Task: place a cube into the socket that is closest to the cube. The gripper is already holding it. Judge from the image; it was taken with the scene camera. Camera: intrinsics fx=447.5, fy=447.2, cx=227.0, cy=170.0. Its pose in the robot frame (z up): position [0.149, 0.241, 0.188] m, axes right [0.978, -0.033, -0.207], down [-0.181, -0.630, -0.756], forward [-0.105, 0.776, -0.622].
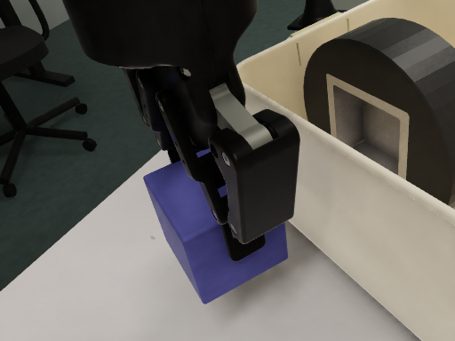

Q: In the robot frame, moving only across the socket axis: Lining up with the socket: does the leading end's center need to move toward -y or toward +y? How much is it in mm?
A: 1.8 mm +y
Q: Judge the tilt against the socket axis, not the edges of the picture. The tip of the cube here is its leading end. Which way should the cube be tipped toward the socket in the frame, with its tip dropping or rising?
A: rising
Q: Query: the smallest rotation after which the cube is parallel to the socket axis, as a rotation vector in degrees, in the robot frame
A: [1, -2, 1]
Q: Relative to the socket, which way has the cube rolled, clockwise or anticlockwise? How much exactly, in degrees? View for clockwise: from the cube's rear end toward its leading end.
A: 4 degrees clockwise
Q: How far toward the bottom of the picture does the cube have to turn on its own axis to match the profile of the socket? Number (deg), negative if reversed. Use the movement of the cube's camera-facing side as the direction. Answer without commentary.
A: -4
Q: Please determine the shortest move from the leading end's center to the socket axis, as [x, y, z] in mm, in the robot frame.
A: [-0.9, 1.8, -1.6]
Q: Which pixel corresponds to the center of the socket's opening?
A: [364, 138]
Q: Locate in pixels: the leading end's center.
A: [259, 197]
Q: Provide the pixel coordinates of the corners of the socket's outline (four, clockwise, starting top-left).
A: [332, 84], [400, 119], [397, 194], [337, 153]
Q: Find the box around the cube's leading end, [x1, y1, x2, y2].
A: [229, 135, 289, 258]
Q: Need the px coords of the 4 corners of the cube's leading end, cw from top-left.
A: [229, 135], [283, 190], [289, 258], [241, 201]
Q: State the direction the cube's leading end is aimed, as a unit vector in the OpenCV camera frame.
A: [0.87, -0.41, 0.27]
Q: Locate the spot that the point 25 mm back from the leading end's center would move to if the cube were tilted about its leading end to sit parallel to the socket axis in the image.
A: [224, 216]
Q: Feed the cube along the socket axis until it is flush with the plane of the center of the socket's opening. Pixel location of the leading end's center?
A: [366, 138]
